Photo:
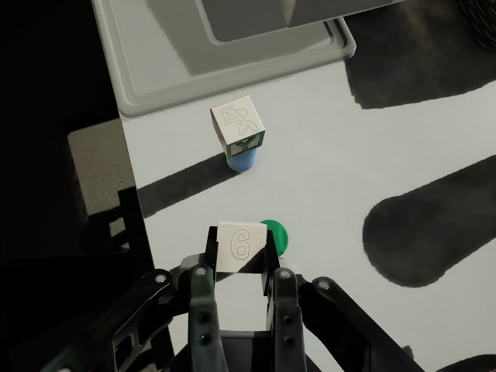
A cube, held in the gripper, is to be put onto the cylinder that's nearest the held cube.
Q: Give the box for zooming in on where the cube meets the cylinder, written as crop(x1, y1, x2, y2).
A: crop(140, 150, 340, 350)
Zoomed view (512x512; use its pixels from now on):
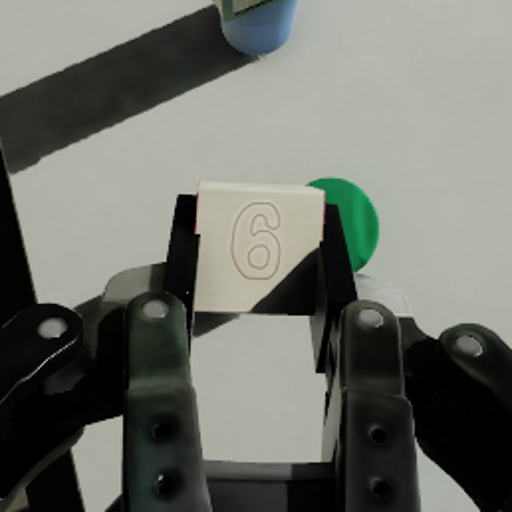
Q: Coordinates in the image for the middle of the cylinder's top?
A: (331, 227)
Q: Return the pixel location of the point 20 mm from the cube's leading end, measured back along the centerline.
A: (255, 246)
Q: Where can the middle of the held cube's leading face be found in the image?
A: (250, 236)
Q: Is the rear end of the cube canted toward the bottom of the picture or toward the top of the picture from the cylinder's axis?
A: down
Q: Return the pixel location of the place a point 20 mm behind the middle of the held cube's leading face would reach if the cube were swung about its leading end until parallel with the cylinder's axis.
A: (250, 235)
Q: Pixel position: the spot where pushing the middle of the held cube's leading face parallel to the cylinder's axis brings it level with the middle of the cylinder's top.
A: (250, 236)
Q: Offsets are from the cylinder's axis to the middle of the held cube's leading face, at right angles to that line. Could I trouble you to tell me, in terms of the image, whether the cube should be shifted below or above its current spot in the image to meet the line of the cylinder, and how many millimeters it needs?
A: Above, 2.8 mm
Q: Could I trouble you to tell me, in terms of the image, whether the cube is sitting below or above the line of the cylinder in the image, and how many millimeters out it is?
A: Below, 2.8 mm
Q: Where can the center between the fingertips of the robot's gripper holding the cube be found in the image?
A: (254, 230)
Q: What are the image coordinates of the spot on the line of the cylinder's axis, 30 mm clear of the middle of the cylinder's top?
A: (345, 223)
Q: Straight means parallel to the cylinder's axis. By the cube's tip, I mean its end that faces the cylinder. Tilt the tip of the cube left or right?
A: Right
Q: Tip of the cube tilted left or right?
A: Left
